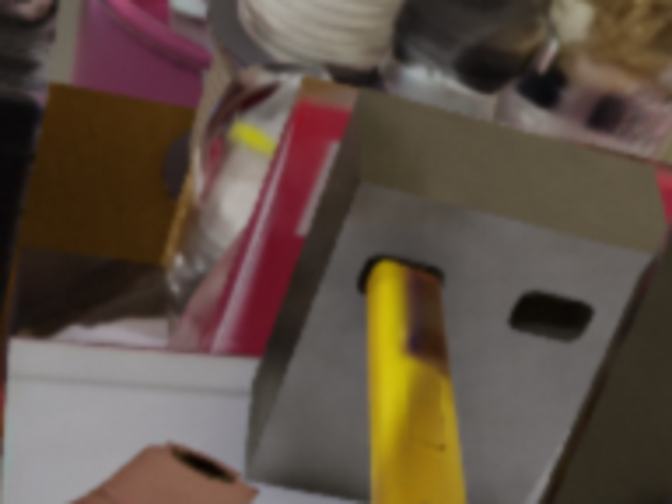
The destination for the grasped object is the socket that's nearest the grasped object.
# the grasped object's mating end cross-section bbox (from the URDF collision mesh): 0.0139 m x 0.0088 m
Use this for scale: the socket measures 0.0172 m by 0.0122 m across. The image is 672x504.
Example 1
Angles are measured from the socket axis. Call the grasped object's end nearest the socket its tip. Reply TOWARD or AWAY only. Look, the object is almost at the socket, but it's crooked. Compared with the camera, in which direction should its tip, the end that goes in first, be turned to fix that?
TOWARD

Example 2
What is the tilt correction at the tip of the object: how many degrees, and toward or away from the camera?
12° toward the camera

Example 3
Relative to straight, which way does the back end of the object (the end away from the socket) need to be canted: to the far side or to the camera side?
Far side

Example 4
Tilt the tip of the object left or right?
Right

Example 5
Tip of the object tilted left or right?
Left

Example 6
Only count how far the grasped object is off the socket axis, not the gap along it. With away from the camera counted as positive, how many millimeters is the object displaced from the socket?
-8.7 mm

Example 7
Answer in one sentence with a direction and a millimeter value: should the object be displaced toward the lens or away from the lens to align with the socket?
It should be displaced 8.7 mm away from the lens.
